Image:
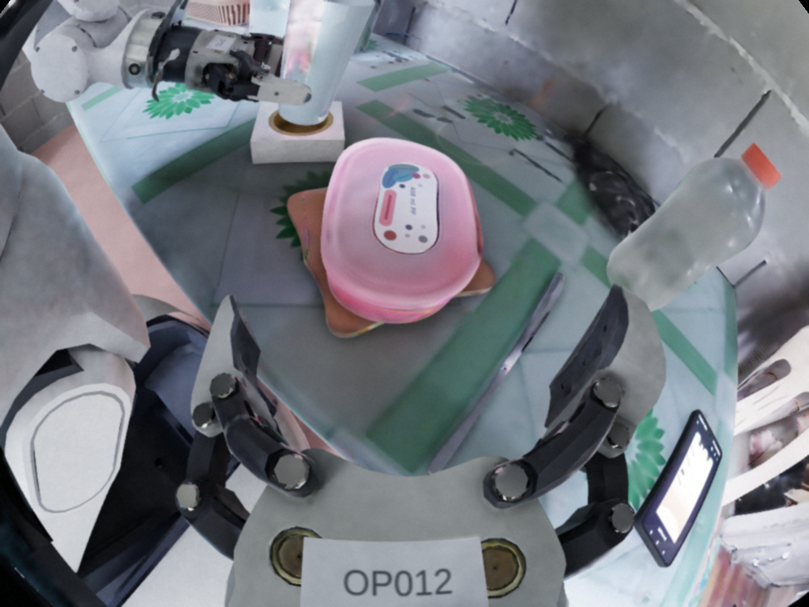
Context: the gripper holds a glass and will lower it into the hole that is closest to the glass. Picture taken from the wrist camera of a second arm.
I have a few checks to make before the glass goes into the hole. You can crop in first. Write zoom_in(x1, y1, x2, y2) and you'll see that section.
zoom_in(200, 0, 420, 220)
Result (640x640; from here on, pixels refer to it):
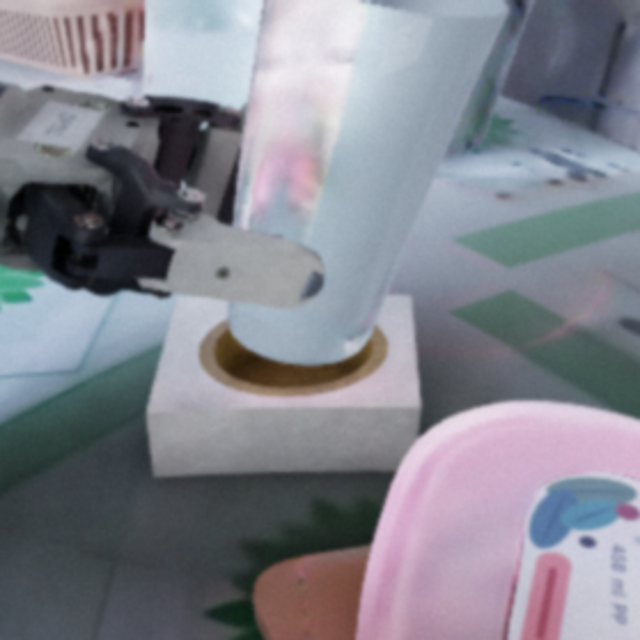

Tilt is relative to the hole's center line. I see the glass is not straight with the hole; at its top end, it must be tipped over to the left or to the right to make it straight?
It must be tipped to the left.

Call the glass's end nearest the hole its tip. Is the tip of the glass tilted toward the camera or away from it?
away

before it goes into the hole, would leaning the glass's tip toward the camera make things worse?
no
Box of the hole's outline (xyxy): [213, 308, 372, 388]
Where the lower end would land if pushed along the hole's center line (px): (297, 342)
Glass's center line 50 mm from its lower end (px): (326, 207)
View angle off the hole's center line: 59°
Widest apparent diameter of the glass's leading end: 141 px
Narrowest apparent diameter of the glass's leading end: 77 px
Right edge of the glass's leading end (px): (368, 333)
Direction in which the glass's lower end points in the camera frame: [-0.36, 0.42, 0.83]

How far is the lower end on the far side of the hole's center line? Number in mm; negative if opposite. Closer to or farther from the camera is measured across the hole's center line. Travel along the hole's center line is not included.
2.4

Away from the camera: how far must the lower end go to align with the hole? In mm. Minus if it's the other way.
-2.4
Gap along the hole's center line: 7.0 mm
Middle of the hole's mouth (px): (293, 345)
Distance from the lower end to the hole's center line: 2.9 mm
